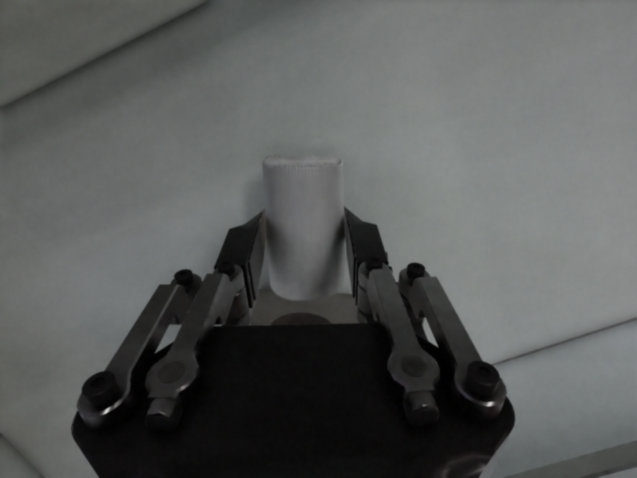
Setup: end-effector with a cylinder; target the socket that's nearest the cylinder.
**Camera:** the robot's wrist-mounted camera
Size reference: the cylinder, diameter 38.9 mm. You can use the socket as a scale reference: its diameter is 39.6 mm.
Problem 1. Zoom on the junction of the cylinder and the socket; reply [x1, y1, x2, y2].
[180, 60, 520, 400]
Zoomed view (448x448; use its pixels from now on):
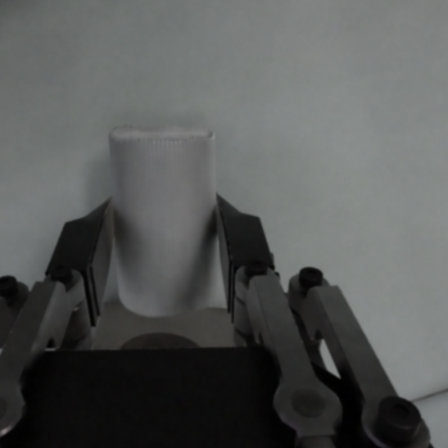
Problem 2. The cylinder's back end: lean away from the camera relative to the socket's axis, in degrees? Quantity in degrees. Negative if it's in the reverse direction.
1
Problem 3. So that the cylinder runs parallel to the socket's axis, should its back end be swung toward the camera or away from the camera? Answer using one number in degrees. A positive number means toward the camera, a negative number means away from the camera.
1
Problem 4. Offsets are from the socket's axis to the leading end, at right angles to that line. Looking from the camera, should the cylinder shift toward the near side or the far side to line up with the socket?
Far side
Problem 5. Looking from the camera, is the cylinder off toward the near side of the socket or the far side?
Near side
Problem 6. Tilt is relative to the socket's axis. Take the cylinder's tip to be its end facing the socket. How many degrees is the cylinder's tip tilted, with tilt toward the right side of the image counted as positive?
6°
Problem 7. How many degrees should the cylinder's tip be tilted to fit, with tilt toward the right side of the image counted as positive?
-6°
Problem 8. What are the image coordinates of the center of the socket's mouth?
(162, 359)
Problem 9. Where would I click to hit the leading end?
(168, 296)
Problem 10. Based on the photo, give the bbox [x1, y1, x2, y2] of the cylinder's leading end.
[120, 275, 216, 320]
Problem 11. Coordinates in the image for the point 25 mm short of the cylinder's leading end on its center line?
(165, 235)
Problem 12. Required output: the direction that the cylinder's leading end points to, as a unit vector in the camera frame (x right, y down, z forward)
[0.03, 0.94, 0.34]
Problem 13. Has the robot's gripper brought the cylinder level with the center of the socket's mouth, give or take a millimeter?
No
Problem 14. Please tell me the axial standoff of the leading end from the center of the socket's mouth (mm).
30.8
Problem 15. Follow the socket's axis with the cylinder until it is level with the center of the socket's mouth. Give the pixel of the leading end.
(163, 362)
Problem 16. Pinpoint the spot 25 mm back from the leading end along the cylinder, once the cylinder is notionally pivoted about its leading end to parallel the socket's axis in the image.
(172, 236)
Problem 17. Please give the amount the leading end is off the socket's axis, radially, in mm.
2.0
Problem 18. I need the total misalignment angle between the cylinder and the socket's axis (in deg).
6
